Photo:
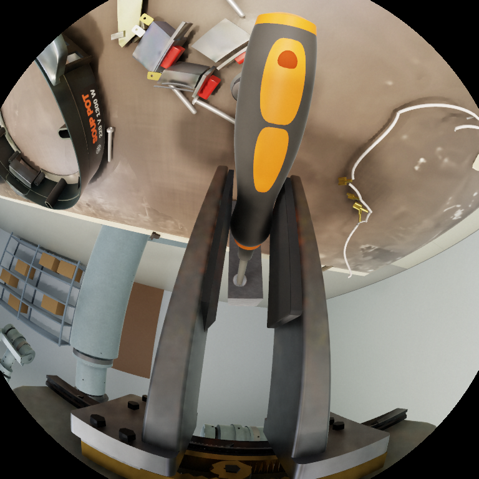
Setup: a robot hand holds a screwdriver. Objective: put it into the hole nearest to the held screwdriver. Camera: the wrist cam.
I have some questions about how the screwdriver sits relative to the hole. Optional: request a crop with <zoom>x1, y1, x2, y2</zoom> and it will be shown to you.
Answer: <zoom>180, 240, 280, 340</zoom>
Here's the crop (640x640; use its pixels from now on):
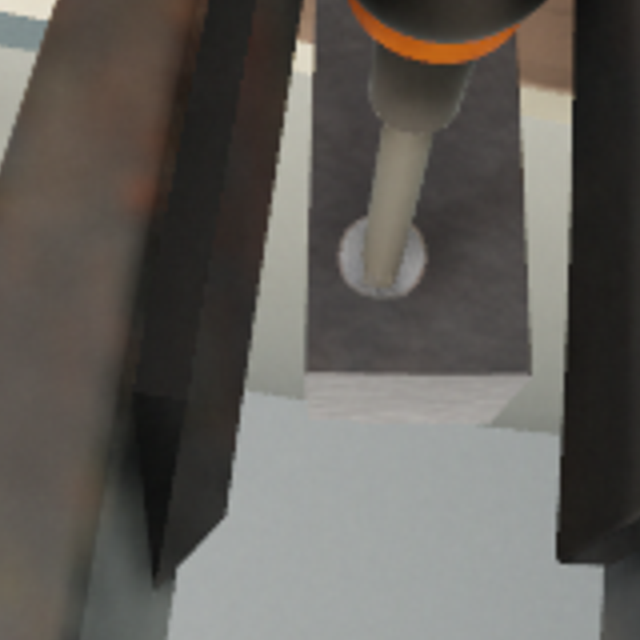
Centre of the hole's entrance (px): (382, 256)
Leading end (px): (377, 282)
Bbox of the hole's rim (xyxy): [341, 217, 423, 295]
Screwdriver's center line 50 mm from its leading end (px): (418, 75)
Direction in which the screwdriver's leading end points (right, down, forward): [-0.08, 0.57, 0.82]
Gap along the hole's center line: 0.02 cm
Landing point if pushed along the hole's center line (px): (376, 282)
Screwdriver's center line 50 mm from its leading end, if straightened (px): (403, 132)

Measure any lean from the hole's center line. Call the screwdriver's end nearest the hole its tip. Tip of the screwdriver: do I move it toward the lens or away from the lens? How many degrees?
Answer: Away from the lens, 7°

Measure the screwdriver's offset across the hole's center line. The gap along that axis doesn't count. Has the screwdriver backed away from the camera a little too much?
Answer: No

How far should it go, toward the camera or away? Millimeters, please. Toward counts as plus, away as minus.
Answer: -3.5 mm
